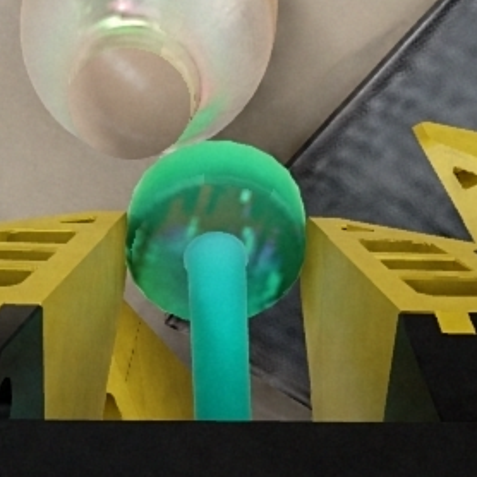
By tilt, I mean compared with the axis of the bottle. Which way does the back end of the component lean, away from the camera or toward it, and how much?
Away from the camera, 4 degrees.
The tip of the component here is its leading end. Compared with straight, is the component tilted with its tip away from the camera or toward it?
It's tilted with its tip toward the camera.
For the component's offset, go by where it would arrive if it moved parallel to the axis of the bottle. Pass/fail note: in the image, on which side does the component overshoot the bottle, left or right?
Right
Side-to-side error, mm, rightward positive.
18.2 mm
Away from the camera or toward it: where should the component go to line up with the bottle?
Toward it
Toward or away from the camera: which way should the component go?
Toward the camera
